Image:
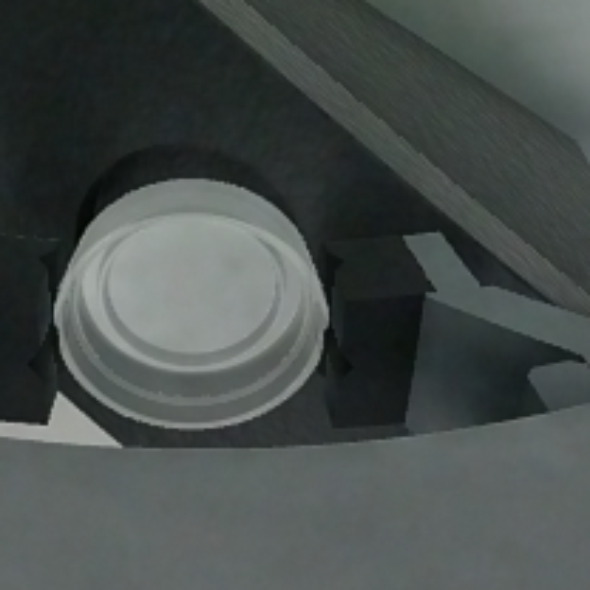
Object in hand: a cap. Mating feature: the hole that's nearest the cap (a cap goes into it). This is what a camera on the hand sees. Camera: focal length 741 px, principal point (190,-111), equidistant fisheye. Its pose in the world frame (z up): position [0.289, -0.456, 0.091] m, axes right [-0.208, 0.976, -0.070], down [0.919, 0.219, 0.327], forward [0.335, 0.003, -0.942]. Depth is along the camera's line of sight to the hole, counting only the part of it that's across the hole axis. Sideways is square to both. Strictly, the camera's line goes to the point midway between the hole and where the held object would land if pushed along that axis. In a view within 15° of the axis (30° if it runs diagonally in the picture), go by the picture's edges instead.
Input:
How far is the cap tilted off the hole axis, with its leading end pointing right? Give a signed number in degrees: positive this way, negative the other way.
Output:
-15

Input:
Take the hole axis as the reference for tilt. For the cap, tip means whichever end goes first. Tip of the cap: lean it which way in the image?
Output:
Right

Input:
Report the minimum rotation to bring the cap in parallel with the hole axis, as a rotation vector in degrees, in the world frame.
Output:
[14, -1, 5]

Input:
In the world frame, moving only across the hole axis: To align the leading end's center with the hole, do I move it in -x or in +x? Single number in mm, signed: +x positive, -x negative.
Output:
-1.1

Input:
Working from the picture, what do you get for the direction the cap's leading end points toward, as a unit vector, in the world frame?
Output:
[0.33, 0.02, -0.94]

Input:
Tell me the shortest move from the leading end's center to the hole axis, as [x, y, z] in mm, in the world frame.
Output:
[-1.1, -2.4, -1.1]

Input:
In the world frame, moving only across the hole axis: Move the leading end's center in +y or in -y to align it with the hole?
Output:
-y

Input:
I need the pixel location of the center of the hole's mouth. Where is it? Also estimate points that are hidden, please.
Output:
(185,255)

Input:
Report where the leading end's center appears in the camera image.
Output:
(191,283)

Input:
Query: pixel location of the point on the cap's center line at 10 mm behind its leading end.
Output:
(191,323)

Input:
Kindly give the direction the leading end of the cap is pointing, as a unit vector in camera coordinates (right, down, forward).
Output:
[0.01, 0.00, 1.00]

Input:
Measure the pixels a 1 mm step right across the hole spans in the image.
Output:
7.3

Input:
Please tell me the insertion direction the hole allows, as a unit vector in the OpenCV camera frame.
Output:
[0.26, 0.08, 0.96]

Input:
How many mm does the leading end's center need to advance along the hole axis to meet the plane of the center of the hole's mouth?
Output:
4.3 mm

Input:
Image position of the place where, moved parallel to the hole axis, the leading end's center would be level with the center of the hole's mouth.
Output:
(200,270)

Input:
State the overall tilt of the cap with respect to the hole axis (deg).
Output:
15°
